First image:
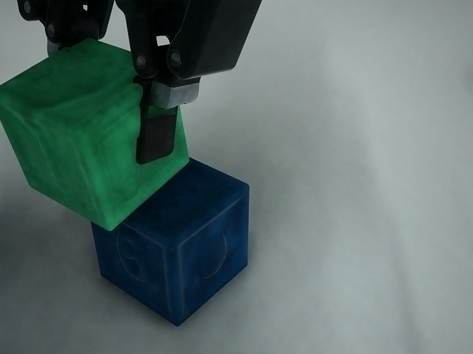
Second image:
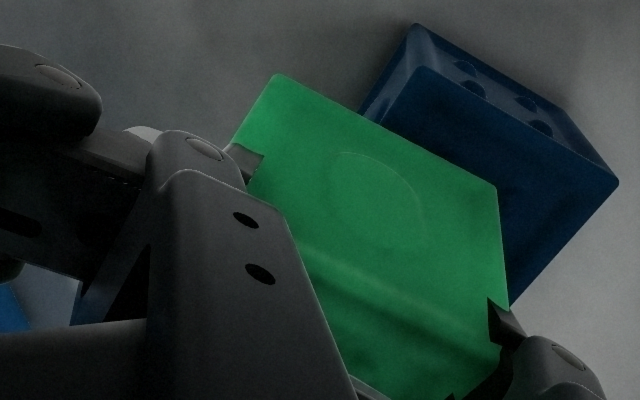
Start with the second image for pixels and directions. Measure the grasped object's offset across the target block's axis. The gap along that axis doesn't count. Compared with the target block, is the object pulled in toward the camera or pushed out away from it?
Pulled in
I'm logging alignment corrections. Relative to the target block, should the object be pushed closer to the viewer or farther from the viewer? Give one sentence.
It should be pushed farther from the viewer.
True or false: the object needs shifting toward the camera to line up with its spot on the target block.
False
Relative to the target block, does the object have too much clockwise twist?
No.
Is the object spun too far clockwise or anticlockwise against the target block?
anticlockwise
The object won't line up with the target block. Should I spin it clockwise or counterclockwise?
Spin it 2° clockwise.
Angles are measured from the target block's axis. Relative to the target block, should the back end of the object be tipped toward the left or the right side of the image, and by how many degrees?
Toward the right side, 4 degrees
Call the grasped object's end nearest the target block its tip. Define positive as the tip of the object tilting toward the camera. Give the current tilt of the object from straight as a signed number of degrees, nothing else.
7
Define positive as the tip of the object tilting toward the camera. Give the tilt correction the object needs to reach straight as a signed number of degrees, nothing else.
-7
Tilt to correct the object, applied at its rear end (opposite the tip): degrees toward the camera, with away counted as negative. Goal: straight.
7°
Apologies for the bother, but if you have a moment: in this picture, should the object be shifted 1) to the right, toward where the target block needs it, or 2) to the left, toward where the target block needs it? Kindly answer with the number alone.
1
